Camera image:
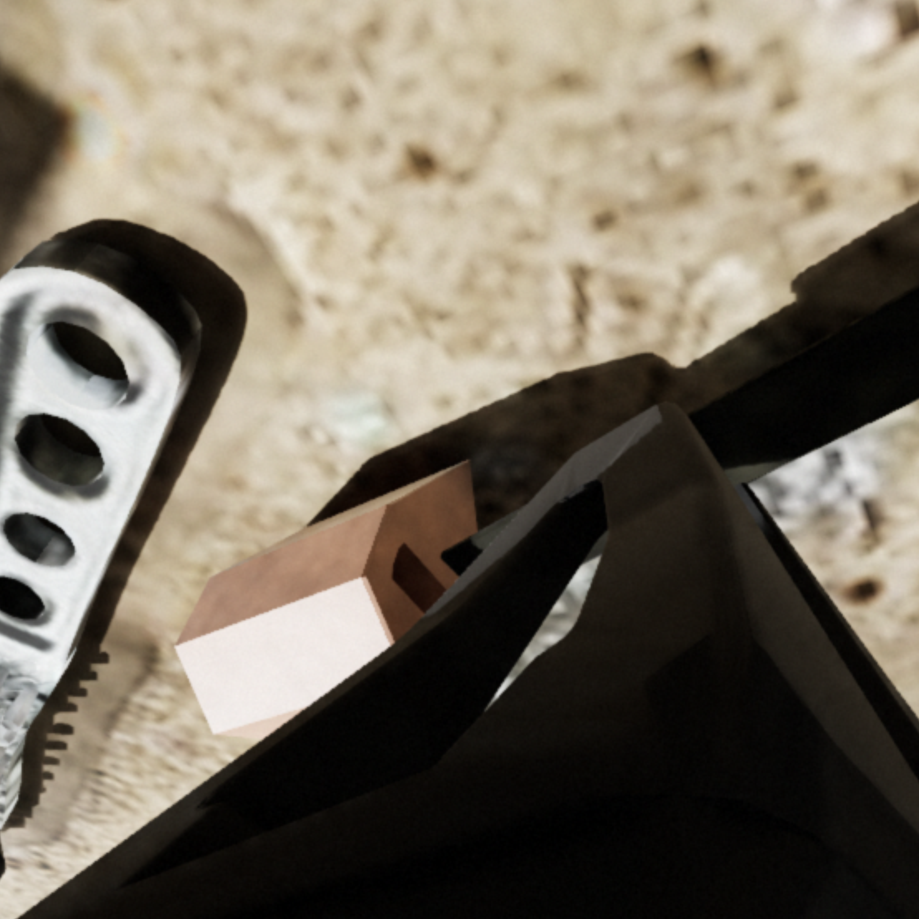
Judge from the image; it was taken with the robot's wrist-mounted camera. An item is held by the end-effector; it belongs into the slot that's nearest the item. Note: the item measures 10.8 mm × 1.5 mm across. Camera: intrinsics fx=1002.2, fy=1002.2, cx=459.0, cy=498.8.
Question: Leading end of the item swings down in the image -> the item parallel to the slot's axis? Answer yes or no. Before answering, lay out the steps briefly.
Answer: Leading end at (466, 581)
50 mm back along its center line: (800, 406)
If it were straight, that would be at (836, 453)
The difference has a component of 55.9 px up in the image
At about 9.35 px/mm, that's 55.9 / 9.35 = 6.0 mm
Its rear end leans asin(6.0 / 50) = 7° that way, so its leading end points down in the image
Answer: no
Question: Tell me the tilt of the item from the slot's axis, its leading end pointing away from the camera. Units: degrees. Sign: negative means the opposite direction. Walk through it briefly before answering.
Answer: If it were straight, the item would be seen about 59° from end-on
It's seen about 52° from end-on
Its rear end leans 59 - 52 = 7° towards the camera, so its leading end points away from the camera
Answer: 7
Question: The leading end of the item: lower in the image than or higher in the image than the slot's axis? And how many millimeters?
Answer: higher, 0.3 mm
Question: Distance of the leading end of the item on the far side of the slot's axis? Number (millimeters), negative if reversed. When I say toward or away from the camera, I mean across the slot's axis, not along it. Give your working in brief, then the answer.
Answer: Leading end at (466, 581), slot at (430, 596)
Gap along the axis ≈ 4.8 mm
Pushed straight in, it lands at (437, 591)
Its miss has a component of 8.2 px away from the camera
Scale that way ≈ 4.03 px/mm
Offset = 8.2 / 4.03 = 2.0 mm
Answer: 2.0
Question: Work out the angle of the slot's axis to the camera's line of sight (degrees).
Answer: 57°
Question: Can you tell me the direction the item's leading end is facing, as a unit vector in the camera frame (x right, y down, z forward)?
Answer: [-0.70, 0.42, 0.58]
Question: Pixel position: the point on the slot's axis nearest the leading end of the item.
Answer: (459, 586)
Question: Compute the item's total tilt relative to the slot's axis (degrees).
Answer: 10°
